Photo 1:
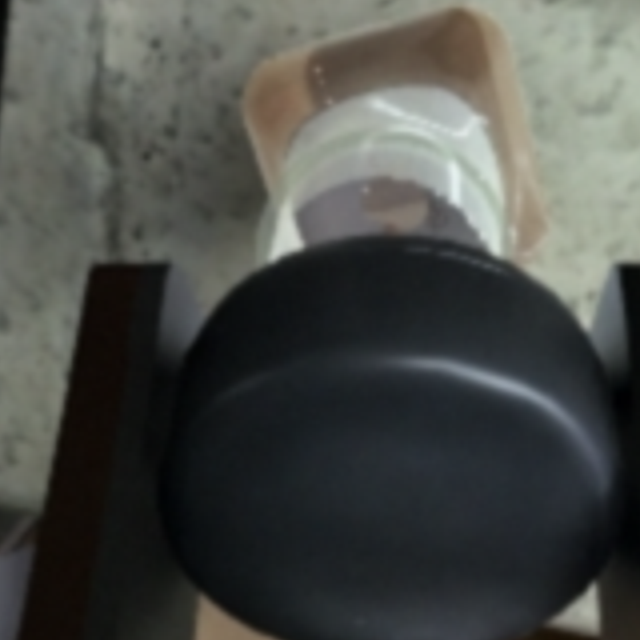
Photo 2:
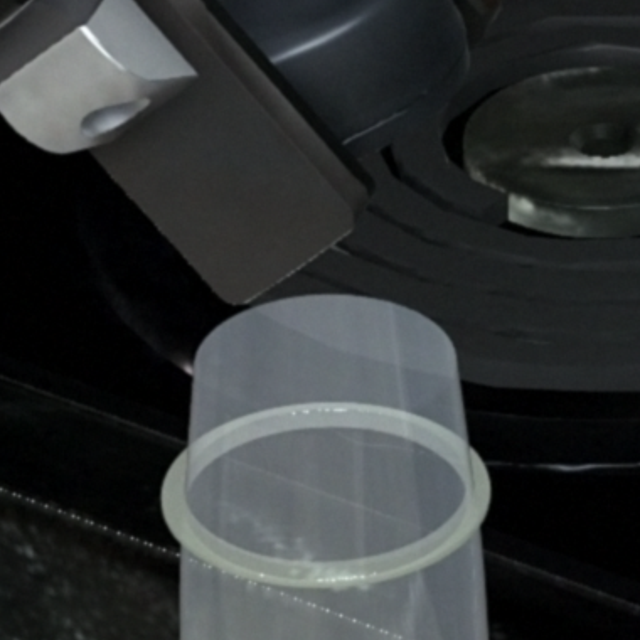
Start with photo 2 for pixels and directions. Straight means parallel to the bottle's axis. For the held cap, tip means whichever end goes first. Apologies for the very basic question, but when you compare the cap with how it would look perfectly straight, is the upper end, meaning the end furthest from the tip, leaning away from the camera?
Yes
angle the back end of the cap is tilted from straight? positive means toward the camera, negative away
-6.6°
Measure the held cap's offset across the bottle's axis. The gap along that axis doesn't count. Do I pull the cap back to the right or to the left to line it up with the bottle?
right
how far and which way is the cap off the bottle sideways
1 mm left
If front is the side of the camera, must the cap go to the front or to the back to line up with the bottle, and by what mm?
To the back, 3 mm.
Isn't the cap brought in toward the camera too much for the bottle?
Yes
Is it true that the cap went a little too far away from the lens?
No
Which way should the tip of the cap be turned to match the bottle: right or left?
Left
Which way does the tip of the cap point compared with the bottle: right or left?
Right
